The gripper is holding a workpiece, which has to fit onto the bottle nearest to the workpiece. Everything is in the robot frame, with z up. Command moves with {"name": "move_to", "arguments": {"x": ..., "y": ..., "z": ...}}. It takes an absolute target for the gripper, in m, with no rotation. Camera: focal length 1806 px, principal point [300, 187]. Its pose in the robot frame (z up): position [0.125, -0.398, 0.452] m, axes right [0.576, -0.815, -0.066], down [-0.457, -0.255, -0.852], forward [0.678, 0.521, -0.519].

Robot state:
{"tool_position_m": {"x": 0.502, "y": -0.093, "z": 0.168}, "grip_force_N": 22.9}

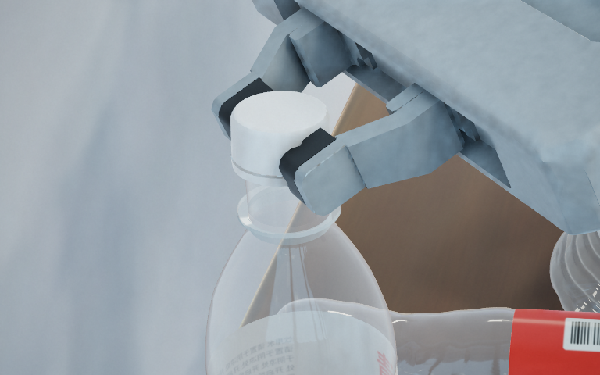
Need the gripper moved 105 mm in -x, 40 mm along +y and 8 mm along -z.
{"name": "move_to", "arguments": {"x": 0.397, "y": -0.053, "z": 0.160}}

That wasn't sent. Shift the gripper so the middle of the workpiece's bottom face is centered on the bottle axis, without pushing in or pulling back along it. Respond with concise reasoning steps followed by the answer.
Now at {"x": 0.502, "y": -0.093, "z": 0.168}
Move by {"x": -0.001, "y": -0.002, "z": 0.000}
x: 0.502 - 0.001 = 0.501
y: -0.093 - 0.002 = -0.095
z: 0.168 + 0.000 = 0.168
=> {"name": "move_to", "arguments": {"x": 0.501, "y": -0.095, "z": 0.168}}
